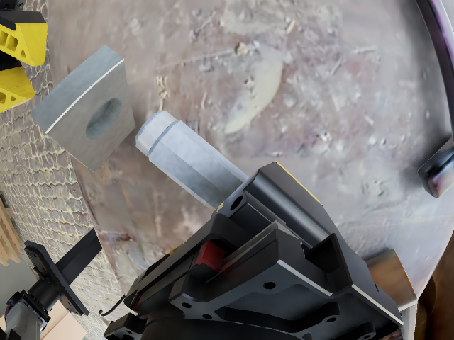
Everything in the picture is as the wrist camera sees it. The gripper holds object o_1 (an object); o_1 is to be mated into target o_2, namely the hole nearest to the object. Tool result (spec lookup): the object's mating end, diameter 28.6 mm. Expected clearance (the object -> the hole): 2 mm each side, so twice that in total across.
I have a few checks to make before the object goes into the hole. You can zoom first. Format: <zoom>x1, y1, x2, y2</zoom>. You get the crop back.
<zoom>40, 20, 270, 250</zoom>
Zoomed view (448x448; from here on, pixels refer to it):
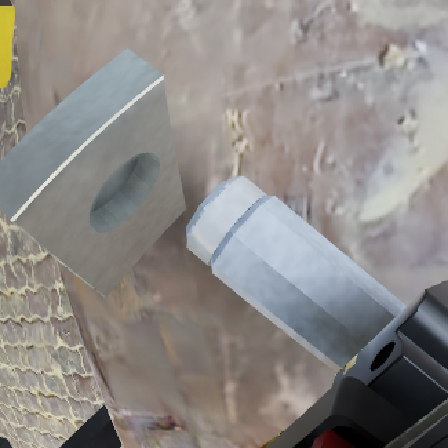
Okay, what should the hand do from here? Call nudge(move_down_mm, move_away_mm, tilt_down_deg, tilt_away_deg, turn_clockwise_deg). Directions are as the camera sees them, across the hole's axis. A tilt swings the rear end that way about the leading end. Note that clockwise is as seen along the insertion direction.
nudge(14.6, 1.2, 0, -4, 0)
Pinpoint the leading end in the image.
(209, 206)
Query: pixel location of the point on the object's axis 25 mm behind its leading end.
(269, 256)
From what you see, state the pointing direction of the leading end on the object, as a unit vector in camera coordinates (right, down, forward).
[-0.76, -0.63, -0.17]
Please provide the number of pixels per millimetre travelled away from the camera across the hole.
1.3
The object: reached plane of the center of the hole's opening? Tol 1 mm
no
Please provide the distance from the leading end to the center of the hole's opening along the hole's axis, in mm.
27.0
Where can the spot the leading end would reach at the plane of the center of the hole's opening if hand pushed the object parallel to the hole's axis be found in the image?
(152, 158)
